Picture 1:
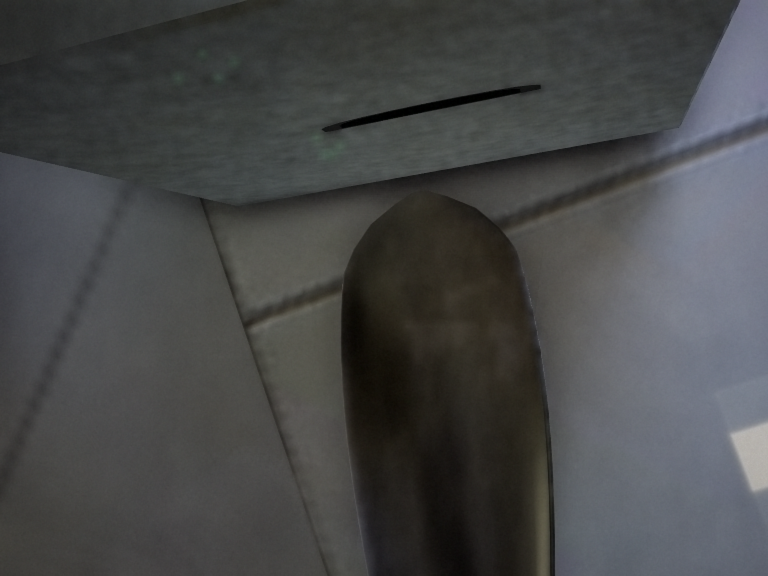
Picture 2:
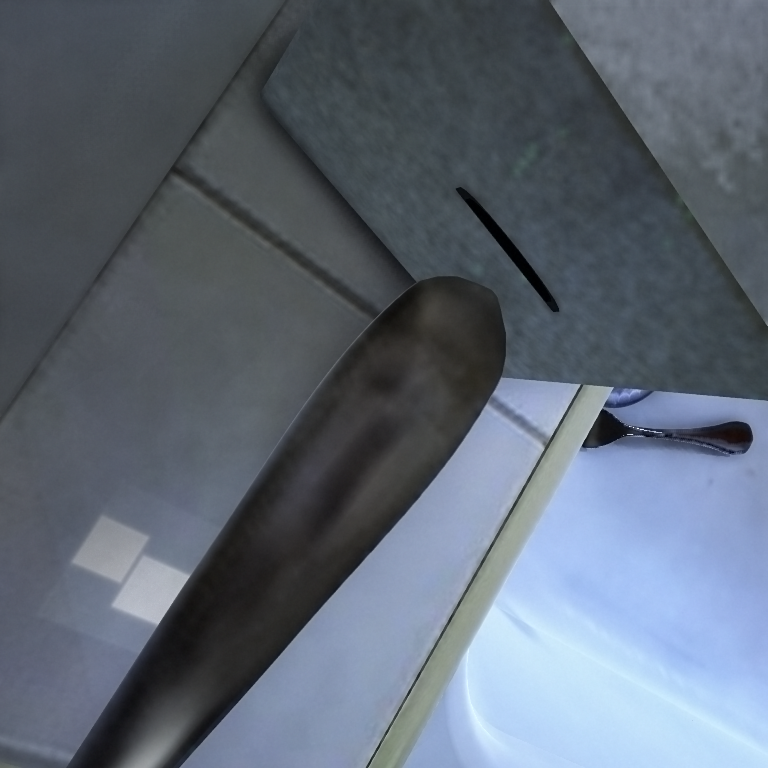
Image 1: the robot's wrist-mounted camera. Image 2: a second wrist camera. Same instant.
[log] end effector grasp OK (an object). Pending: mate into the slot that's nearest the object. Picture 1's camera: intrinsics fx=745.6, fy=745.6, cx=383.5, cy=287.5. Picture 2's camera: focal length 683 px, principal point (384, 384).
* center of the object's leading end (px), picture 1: (418, 193)
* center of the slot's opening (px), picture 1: (425, 107)
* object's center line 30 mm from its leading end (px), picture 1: (450, 480)
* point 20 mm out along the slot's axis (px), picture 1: (447, 277)
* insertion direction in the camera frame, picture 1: [-0.12, -0.99, 0.04]
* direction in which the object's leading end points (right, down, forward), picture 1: [-0.10, -0.98, 0.17]
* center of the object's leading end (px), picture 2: (490, 293)
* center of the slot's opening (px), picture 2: (512, 251)
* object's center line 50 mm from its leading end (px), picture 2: (267, 576)
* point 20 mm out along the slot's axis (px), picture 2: (431, 339)
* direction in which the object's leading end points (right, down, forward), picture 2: [0.59, -0.73, 0.34]
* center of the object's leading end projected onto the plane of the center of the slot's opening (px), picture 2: (536, 242)
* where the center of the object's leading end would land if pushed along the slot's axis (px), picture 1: (405, 92)
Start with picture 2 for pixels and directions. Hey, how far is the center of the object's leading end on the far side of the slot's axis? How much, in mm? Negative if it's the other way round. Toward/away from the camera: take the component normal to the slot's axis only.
-7.0
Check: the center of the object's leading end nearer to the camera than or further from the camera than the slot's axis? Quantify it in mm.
nearer, 7.0 mm
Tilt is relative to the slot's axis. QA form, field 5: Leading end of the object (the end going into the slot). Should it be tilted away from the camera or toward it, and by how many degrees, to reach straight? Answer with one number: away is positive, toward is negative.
-7°
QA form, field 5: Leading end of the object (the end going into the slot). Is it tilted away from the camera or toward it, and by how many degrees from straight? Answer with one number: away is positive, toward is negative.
7°
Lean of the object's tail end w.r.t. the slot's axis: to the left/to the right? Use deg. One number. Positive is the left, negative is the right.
-3
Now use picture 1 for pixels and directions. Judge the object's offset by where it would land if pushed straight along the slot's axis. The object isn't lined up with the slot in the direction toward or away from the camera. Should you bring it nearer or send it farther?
Farther
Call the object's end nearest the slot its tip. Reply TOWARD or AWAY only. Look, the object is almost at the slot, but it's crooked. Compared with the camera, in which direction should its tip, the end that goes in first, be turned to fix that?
TOWARD
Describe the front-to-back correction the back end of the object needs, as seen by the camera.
Leaning away from the camera
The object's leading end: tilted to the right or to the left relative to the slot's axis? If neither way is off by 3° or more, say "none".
none
